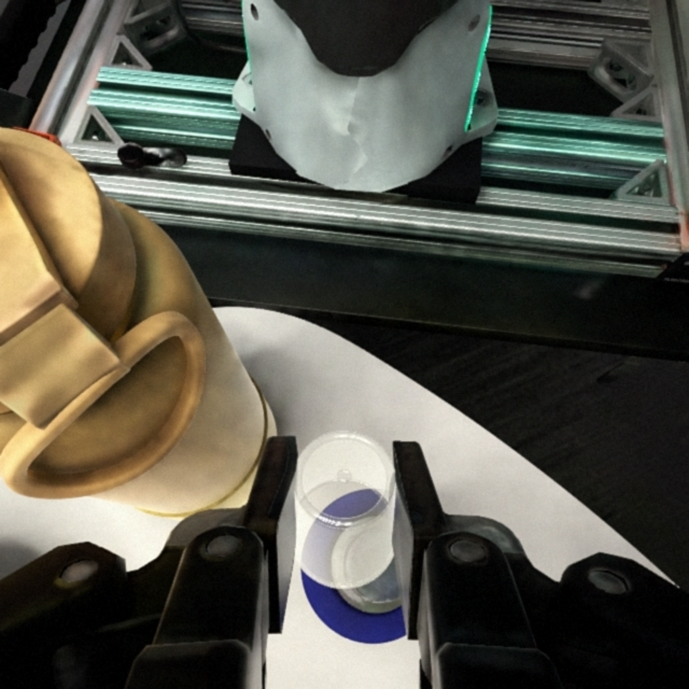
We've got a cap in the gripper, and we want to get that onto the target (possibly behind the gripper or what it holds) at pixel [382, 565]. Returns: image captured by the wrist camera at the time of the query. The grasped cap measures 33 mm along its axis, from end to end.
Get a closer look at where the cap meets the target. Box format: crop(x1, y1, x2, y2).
crop(240, 430, 450, 640)
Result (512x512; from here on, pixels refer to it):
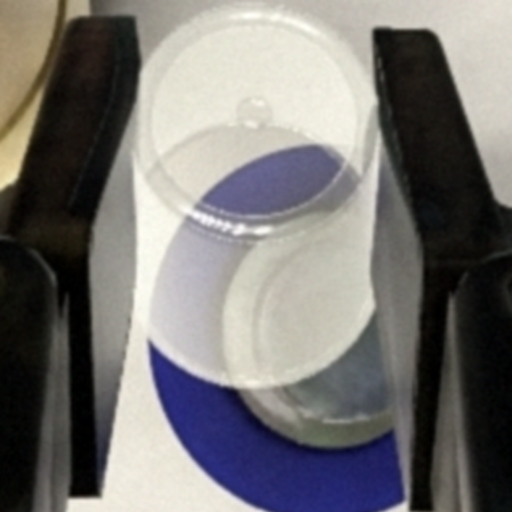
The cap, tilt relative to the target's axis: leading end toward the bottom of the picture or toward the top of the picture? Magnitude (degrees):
16 degrees down
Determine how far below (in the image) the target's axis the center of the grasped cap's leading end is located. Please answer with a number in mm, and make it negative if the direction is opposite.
-8.2
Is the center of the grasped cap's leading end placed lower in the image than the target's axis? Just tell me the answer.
no
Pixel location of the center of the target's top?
(347, 331)
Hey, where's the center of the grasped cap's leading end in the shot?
(252, 246)
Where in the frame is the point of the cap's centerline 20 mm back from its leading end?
(253, 172)
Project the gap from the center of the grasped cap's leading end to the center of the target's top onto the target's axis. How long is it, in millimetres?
Unclear from nearly end-on: about 0 to 13 mm. A side view would help.
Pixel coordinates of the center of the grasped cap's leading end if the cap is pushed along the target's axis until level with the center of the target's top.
(252, 248)
